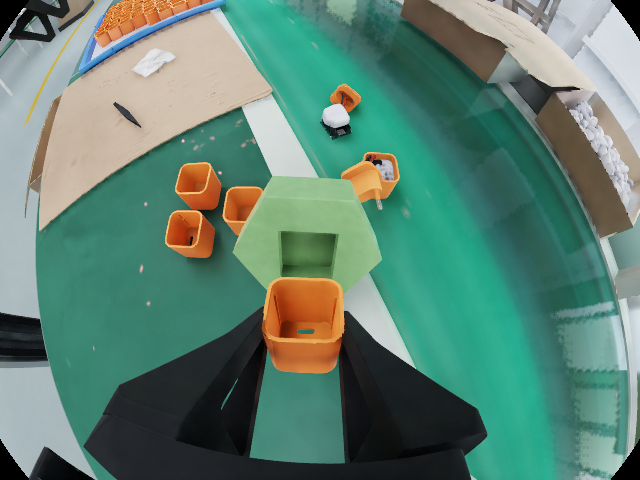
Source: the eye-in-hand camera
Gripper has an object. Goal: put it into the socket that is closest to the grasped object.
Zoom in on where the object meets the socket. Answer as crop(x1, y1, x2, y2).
crop(220, 170, 420, 370)
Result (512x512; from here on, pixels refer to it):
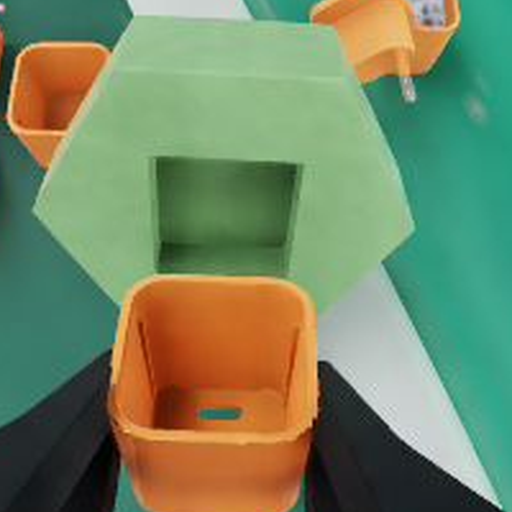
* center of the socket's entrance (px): (223, 223)
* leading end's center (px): (220, 334)
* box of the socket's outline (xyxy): [148, 155, 304, 281]
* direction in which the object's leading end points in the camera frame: [0.01, -0.64, 0.77]
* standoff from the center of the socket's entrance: 34 mm
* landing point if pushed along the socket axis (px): (225, 217)
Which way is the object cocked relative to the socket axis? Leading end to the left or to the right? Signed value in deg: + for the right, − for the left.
1
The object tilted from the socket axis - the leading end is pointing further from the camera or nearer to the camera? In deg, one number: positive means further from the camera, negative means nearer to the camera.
-2
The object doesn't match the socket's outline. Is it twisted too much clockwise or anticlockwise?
anticlockwise
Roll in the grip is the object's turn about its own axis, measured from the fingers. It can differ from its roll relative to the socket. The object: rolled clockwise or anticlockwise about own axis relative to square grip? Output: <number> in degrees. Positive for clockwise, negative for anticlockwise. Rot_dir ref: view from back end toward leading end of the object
-2
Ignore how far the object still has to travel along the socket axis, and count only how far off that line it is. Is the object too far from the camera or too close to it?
Too close to the camera, by 2 mm.
